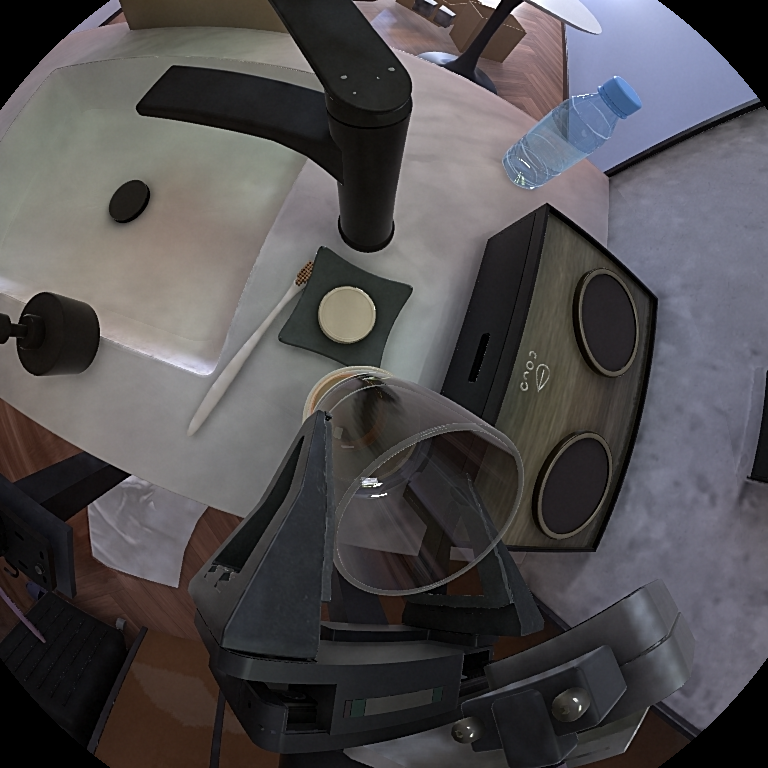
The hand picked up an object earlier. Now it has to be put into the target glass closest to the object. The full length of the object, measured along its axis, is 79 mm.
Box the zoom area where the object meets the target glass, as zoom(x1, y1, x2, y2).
zoom(250, 290, 530, 570)
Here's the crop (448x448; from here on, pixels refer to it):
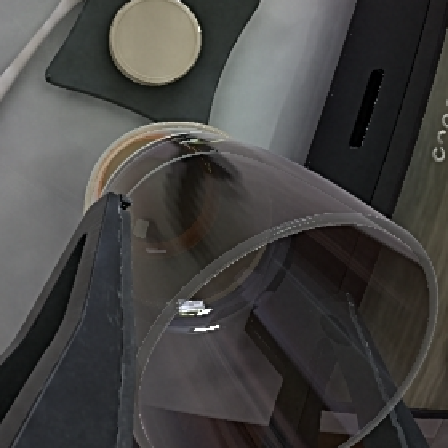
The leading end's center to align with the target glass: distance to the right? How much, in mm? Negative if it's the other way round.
1.9
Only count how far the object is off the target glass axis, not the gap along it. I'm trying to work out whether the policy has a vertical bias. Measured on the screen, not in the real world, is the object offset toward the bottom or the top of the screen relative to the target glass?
Top
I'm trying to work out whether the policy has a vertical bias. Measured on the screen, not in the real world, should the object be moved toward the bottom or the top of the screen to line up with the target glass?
Bottom
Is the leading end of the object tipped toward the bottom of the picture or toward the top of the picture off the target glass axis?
Up
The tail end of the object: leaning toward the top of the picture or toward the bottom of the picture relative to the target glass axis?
Down
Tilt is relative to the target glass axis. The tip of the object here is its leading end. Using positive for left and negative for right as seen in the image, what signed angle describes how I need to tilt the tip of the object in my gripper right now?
-6°
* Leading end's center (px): (187, 223)
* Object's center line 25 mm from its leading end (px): (213, 258)
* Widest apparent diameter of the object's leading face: 188 px
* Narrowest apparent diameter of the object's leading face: 165 px
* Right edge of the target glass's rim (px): (268, 215)
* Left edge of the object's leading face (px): (92, 231)
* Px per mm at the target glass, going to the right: 2.7
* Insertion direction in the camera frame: [-0.24, -0.05, 0.97]
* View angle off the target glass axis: 14 degrees
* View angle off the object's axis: 29 degrees
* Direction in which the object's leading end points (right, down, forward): [-0.34, -0.27, 0.90]
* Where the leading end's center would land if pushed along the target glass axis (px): (175, 211)
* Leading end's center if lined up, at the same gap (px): (193, 231)
